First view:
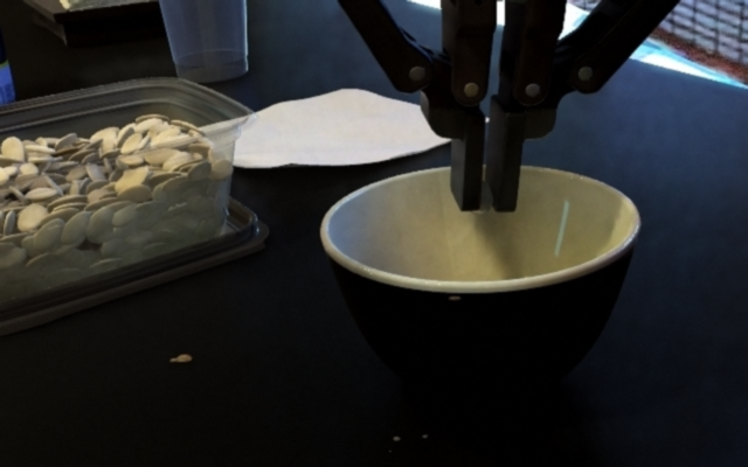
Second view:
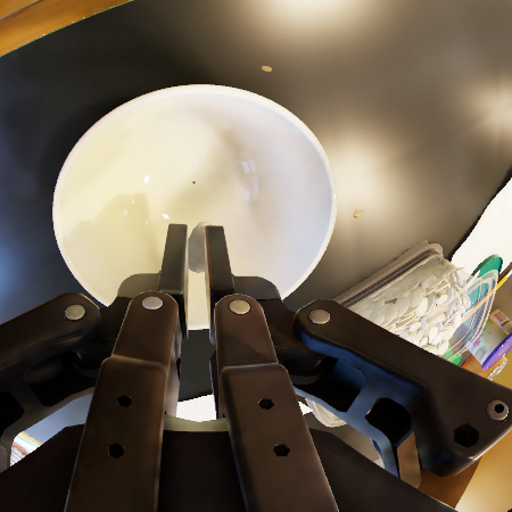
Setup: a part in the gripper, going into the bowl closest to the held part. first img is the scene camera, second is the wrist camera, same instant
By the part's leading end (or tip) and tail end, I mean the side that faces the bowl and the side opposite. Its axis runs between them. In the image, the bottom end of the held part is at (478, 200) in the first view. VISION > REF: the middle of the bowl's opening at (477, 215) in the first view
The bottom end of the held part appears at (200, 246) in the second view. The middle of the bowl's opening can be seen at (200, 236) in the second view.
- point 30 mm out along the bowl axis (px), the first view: (474, 136)
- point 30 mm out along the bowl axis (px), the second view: (211, 290)
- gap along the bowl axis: 5.7 mm
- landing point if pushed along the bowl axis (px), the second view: (199, 237)
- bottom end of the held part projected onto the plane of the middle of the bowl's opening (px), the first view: (478, 214)
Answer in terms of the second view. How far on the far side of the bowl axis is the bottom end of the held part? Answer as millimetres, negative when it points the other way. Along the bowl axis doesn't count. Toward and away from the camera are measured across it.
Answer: 0.5
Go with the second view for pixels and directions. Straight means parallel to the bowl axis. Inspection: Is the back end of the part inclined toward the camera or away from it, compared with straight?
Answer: The back end is inclined 16° toward the camera.
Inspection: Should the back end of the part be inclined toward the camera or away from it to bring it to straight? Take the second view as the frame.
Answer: The back end should be inclined 16° away from the camera.
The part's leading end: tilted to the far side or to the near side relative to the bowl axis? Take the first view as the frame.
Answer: far side
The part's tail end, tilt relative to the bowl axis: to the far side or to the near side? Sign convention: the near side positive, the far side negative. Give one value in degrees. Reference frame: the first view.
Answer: 15
